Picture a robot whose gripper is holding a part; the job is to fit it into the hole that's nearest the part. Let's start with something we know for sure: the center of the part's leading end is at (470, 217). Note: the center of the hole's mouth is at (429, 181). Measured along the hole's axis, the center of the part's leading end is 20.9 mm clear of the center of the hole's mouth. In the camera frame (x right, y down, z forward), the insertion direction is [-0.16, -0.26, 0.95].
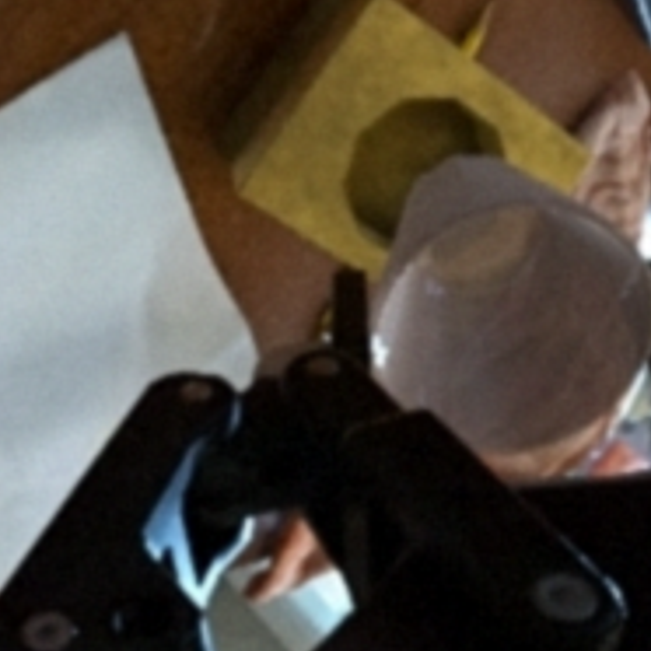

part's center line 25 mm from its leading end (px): (488, 263)
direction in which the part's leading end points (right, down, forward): [-0.03, -0.42, 0.91]
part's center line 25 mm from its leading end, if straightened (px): (504, 246)
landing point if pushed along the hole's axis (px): (447, 198)
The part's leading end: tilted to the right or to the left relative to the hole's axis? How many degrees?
8° right
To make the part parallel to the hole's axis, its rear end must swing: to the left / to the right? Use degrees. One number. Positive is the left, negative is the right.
-8
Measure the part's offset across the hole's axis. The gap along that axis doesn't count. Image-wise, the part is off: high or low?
Low
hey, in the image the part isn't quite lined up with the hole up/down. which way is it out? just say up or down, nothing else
down
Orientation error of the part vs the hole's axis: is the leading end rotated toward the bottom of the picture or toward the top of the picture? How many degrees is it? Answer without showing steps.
9° up
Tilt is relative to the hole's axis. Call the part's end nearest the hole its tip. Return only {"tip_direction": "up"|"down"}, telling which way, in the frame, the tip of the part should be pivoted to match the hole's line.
{"tip_direction": "down"}
